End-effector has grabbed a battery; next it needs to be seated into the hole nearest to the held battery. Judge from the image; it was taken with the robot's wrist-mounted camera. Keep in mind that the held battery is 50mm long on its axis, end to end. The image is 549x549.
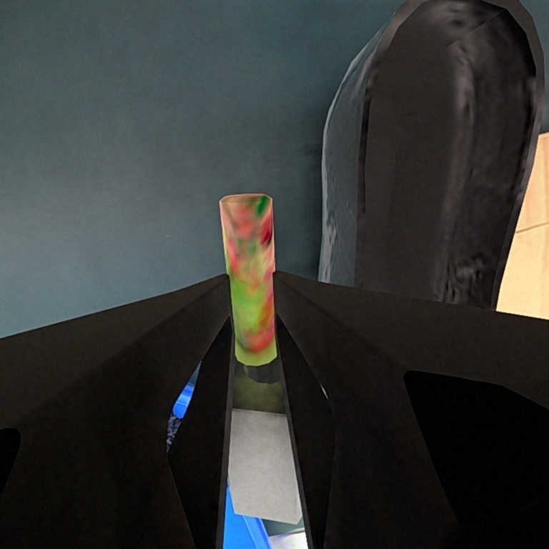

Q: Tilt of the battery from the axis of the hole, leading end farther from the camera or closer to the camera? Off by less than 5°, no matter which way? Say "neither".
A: neither
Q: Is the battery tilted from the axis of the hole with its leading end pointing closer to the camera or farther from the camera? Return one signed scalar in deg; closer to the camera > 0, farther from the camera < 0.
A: 3
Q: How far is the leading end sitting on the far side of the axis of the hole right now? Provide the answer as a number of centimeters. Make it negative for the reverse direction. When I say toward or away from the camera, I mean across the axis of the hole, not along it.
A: 0.2
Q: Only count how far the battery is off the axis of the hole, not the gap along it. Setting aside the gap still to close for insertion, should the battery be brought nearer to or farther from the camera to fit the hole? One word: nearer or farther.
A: nearer
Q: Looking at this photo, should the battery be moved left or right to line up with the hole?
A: It should be moved right.
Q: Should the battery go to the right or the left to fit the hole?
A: It should go to the right.
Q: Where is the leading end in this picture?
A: [256, 354]
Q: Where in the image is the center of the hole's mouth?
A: [268, 365]
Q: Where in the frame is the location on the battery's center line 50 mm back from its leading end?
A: [245, 195]
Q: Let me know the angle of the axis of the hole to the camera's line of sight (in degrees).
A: 49°
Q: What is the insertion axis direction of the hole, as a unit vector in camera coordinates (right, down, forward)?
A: [0.03, 0.92, 0.40]
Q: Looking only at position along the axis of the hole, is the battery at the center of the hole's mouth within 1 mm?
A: no
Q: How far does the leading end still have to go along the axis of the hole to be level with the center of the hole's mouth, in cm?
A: 0.3 cm
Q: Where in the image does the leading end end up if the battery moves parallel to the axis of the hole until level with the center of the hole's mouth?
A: [257, 362]
